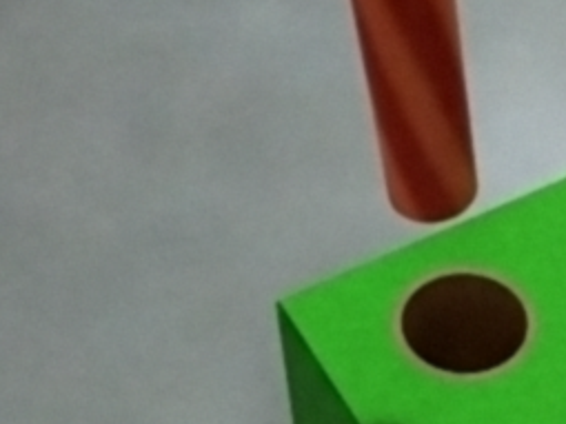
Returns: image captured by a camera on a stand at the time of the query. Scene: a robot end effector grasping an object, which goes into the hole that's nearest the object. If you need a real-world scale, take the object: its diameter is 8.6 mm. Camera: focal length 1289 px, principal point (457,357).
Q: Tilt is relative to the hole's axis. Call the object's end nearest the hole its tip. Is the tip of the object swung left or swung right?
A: It's swung right.
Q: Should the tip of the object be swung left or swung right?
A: It should be swung left.
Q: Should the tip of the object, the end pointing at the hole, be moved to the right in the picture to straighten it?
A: No
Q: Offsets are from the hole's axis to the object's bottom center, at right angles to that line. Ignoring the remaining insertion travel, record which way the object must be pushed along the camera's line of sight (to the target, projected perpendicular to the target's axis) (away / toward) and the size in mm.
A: Away, 1.0 mm
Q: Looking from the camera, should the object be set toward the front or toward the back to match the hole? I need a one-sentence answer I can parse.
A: It should be set toward the back.
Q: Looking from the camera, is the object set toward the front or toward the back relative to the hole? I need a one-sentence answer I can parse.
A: It is set toward the front.
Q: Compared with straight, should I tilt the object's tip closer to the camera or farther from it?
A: Farther from the camera.
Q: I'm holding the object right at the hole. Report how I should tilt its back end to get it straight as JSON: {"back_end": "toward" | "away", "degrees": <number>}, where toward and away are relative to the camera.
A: {"back_end": "toward", "degrees": 3}
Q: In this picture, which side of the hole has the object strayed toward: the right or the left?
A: It has strayed toward the left.
